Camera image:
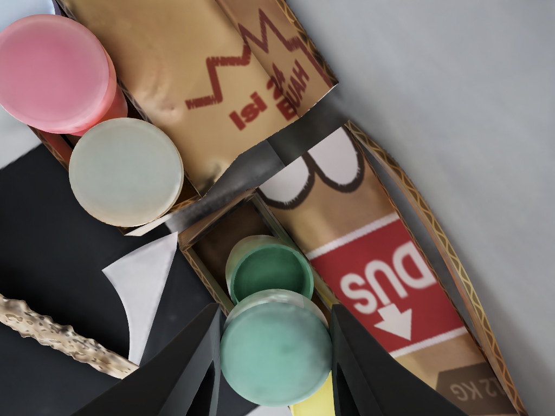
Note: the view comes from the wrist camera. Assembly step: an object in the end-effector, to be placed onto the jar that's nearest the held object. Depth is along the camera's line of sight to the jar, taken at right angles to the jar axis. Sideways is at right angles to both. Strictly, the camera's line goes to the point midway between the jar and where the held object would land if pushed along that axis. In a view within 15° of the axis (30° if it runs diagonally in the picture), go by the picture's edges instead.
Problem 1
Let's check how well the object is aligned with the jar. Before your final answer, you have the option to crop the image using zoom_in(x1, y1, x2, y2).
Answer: zoom_in(150, 136, 430, 416)
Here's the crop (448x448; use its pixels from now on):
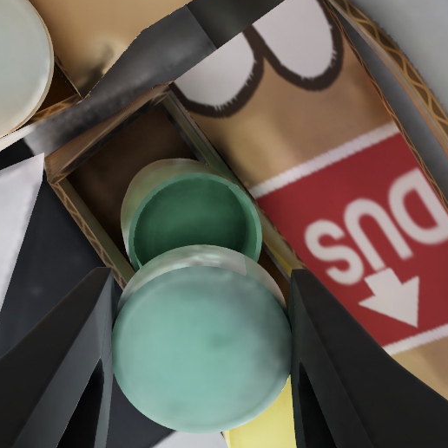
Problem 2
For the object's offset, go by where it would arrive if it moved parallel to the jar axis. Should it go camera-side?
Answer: Yes.
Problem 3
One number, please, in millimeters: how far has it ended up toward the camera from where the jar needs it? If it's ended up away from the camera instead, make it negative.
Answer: -11.9 mm
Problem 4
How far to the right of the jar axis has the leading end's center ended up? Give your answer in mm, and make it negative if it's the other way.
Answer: -6.9
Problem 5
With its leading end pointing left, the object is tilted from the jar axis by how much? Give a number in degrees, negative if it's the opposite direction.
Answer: -12.8
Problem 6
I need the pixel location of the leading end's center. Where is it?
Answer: [202, 325]
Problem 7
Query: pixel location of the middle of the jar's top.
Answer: [196, 239]
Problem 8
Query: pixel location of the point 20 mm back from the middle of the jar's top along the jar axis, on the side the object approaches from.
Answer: [215, 265]
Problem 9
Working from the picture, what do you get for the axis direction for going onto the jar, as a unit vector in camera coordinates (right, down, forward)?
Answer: [-0.16, -0.02, 0.99]
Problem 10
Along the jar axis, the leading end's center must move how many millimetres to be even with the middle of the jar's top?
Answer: Can't tell exactly when looking along the axis: about 3 to 17 mm. A look from the side would settle it.
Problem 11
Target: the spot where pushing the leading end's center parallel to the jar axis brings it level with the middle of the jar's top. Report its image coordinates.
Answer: [195, 313]
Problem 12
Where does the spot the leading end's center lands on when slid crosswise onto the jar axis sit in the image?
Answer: [202, 248]
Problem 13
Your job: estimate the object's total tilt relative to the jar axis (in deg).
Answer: 13.3°
